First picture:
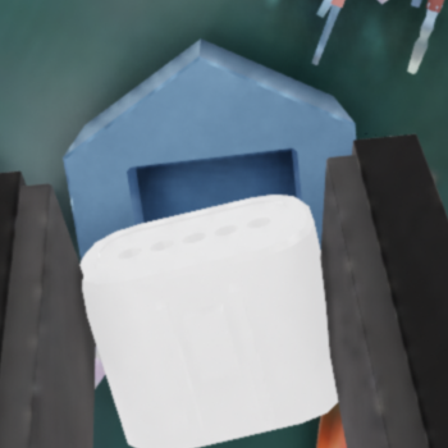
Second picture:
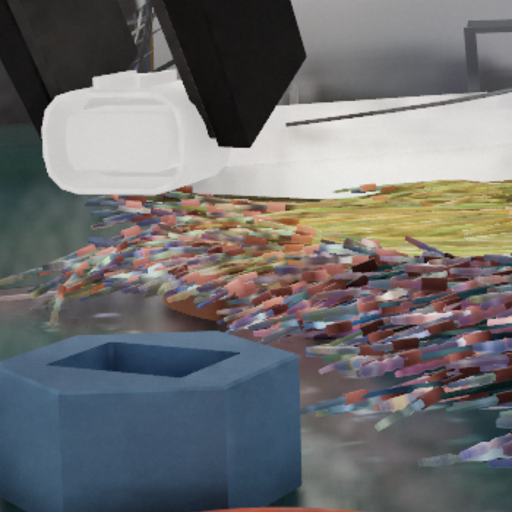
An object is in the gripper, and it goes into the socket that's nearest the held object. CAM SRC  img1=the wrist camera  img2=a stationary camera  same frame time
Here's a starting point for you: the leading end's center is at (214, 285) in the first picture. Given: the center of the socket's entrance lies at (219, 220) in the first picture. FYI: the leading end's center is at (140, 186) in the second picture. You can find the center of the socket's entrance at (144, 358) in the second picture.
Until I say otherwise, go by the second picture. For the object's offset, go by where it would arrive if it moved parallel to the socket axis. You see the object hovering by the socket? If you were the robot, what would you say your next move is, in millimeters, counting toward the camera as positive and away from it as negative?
+2 mm
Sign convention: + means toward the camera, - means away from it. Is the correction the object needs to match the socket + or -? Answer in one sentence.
The correction is +.
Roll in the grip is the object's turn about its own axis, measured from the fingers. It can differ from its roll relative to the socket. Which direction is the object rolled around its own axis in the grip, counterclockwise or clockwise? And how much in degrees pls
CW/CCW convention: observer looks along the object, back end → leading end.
Counterclockwise, 8°
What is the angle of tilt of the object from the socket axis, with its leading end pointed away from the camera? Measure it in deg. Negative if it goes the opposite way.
1
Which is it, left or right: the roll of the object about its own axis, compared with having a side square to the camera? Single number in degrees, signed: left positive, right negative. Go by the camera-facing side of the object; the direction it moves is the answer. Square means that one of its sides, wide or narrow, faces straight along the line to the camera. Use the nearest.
25
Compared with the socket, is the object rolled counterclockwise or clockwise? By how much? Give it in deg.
Counterclockwise, 7°
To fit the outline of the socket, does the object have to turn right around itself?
No
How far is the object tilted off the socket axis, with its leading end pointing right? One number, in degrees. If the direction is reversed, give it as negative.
1
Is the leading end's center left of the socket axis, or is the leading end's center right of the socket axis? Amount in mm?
Right, 1 mm
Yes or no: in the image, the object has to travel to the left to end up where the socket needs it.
Yes
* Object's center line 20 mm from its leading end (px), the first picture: (216, 359)
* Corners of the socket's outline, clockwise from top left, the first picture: (126, 167), (296, 147), (308, 271), (145, 291)
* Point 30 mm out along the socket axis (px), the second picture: (137, 204)
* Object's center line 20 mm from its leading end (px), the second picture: (135, 81)
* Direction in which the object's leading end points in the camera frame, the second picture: [0.05, 0.98, 0.17]
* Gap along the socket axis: 33 mm
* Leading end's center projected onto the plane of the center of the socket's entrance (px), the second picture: (147, 356)
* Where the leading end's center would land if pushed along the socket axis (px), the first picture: (214, 208)
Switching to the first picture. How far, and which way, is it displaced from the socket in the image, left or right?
1 mm left
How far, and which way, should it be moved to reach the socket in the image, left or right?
1 mm right
